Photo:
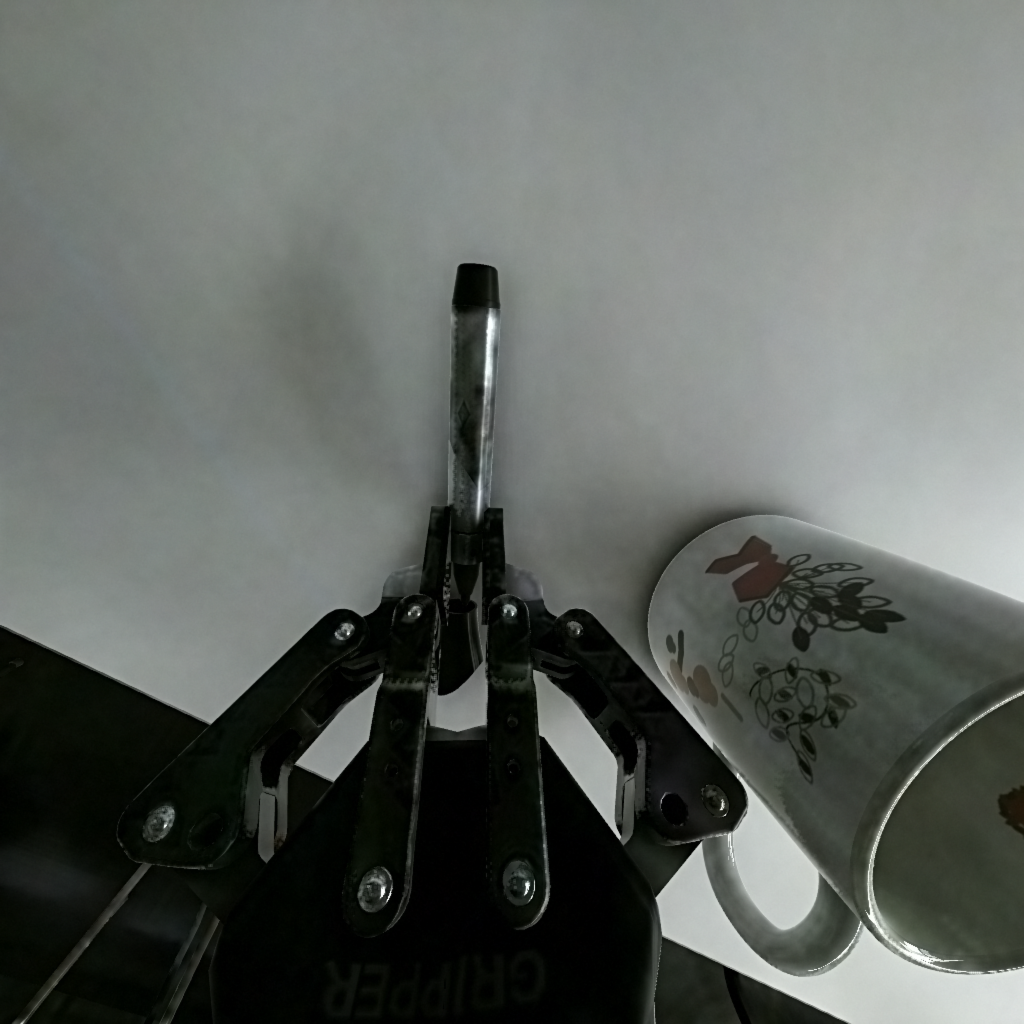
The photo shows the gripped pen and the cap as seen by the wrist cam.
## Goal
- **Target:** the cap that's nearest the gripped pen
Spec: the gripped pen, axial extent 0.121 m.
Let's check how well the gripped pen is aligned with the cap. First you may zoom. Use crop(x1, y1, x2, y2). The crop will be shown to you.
crop(440, 540, 540, 640)
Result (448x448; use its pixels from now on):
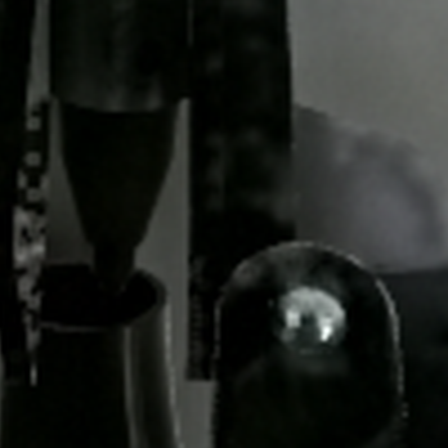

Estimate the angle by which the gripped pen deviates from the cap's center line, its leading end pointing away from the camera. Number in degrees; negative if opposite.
11

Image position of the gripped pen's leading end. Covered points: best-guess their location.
[112, 293]

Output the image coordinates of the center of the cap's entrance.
[83, 293]

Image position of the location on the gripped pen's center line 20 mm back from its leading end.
[119, 104]

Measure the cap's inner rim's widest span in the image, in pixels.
147

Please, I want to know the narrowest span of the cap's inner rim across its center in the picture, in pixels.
64

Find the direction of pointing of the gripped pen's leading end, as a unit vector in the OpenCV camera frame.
[-0.08, 0.92, 0.38]

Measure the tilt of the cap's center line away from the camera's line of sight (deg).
65

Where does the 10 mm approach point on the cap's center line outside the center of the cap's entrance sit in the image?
[88, 193]

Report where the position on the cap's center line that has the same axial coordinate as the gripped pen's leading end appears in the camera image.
[84, 280]

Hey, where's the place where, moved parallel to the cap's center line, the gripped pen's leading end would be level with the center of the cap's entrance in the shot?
[111, 307]

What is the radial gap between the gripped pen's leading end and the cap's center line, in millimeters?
3.8
